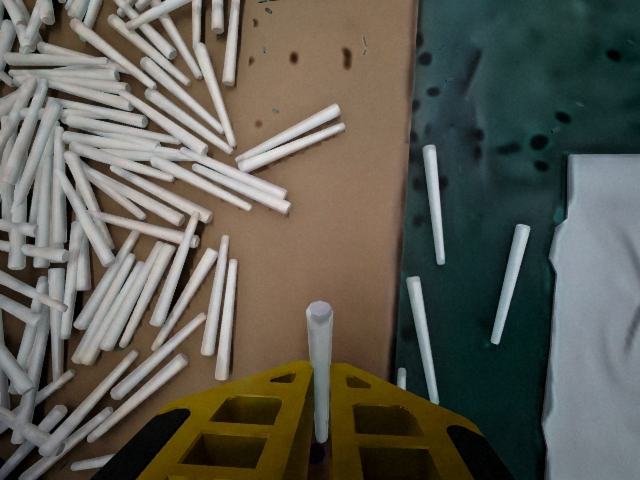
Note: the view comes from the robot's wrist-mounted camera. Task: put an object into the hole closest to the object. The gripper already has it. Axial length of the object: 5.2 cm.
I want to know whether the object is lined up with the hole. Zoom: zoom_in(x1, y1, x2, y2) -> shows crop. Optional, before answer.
zoom_in(260, 340, 390, 470)
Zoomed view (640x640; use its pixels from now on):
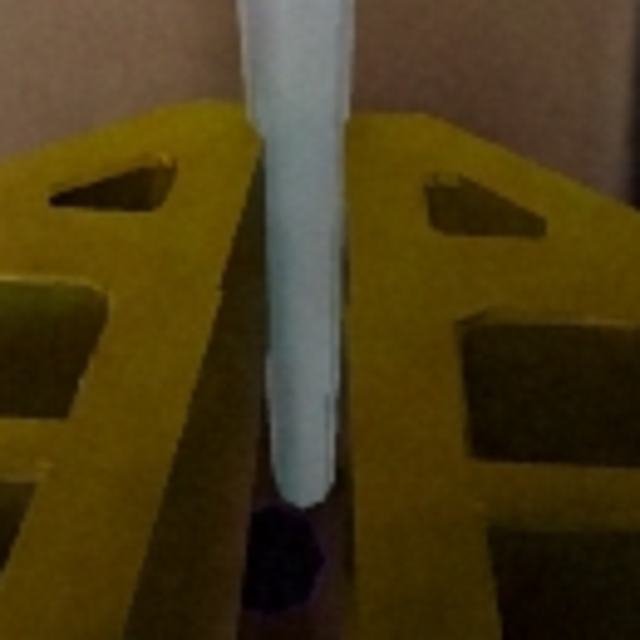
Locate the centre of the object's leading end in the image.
x=303, y=485
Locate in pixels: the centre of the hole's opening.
x=269, y=559
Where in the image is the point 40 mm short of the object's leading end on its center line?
x=297, y=23
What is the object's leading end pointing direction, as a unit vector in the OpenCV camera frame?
[0.01, 0.84, 0.54]
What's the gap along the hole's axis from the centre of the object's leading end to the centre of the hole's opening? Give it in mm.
1 mm
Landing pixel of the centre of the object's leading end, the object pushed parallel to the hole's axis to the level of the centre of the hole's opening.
x=304, y=496
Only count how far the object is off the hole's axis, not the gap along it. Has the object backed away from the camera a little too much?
Yes
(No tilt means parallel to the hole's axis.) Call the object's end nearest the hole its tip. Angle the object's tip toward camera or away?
toward
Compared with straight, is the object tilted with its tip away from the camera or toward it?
It's tilted with its tip away from the camera.
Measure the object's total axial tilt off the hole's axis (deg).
5.2°
